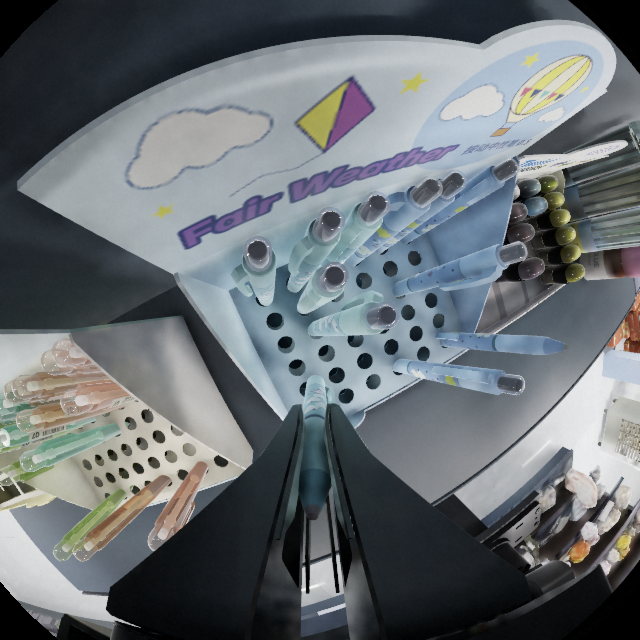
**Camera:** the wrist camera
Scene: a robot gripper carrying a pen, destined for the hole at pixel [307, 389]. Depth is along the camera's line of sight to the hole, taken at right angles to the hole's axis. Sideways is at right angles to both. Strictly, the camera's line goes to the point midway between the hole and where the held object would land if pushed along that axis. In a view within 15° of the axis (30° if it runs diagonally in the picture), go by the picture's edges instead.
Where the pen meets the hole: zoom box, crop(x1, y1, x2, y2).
crop(250, 320, 350, 420)
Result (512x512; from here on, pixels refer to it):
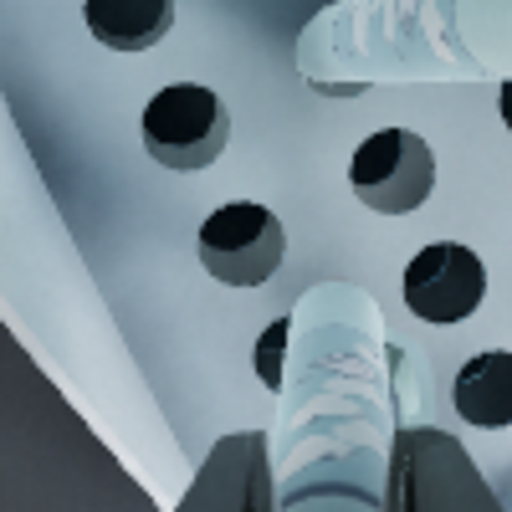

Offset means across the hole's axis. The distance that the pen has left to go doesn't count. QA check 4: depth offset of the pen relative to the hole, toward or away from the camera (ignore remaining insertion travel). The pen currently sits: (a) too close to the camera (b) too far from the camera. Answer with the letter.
a

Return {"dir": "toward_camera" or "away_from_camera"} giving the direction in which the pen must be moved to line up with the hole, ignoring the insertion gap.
{"dir": "away_from_camera"}

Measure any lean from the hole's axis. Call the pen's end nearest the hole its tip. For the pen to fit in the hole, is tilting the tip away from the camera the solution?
No

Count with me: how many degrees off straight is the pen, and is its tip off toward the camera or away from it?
6 degrees, away from the camera.

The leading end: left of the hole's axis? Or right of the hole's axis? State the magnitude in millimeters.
right, 7.7 mm

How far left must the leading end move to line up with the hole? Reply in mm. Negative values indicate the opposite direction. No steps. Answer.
7.7

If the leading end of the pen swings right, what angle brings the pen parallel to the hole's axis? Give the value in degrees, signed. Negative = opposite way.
-6

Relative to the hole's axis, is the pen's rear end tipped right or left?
left
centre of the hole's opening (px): x=296, y=356
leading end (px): x=336, y=304
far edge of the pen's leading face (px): x=349, y=333
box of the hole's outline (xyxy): [253, 314, 339, 397]
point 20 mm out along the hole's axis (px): x=315, y=404
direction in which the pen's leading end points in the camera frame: [-0.01, 0.00, 1.00]
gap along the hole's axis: 1.7 mm
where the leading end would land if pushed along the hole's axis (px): x=335, y=301
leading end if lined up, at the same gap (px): x=298, y=360
